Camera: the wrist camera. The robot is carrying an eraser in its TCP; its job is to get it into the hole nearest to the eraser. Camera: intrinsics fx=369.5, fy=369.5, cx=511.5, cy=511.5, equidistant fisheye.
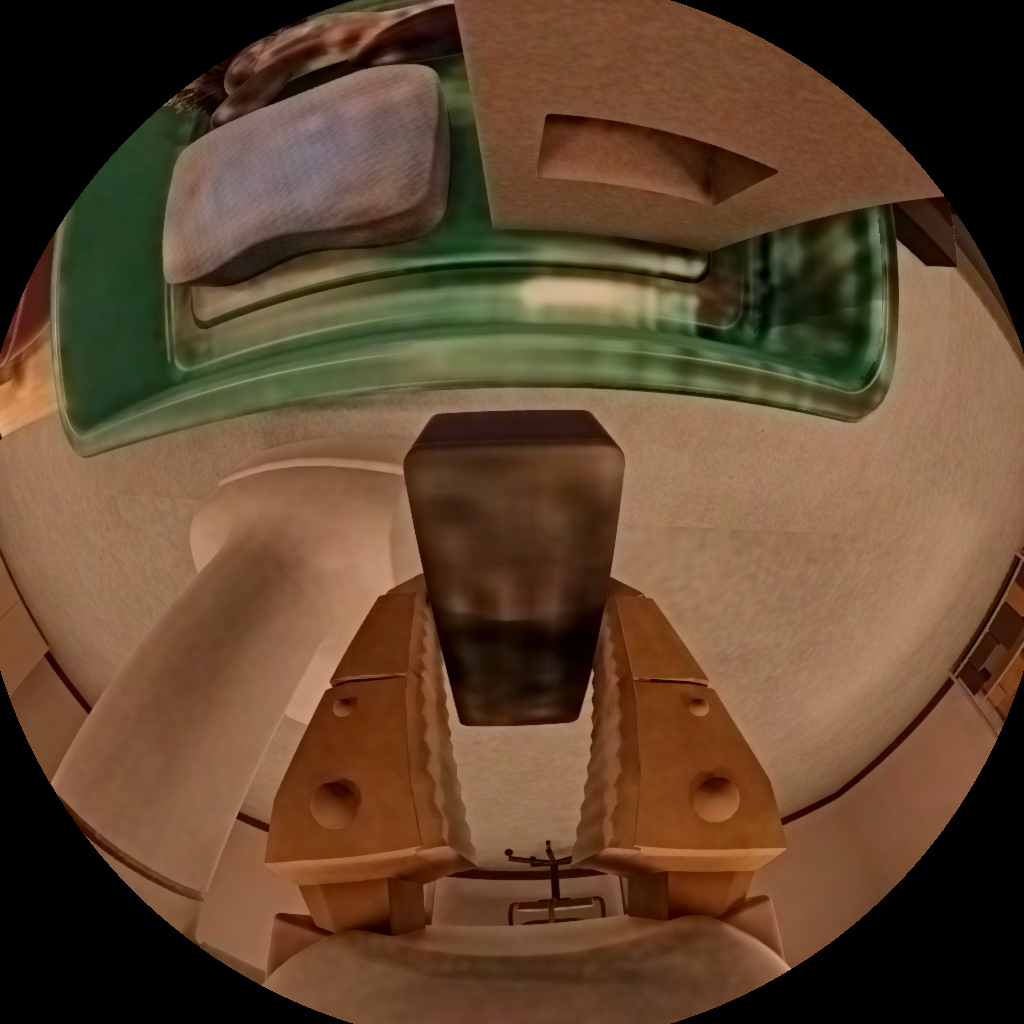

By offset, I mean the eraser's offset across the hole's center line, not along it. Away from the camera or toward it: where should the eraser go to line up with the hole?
Toward it
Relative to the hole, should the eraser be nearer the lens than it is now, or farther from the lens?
Nearer
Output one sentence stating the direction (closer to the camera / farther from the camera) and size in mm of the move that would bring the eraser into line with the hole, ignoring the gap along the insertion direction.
Move it 2.8 mm closer to the camera.
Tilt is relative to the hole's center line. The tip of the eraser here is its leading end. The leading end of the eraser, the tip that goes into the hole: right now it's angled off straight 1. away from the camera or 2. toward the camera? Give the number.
2
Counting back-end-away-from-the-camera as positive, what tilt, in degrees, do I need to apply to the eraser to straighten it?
-5 degrees
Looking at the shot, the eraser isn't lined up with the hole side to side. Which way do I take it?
Right
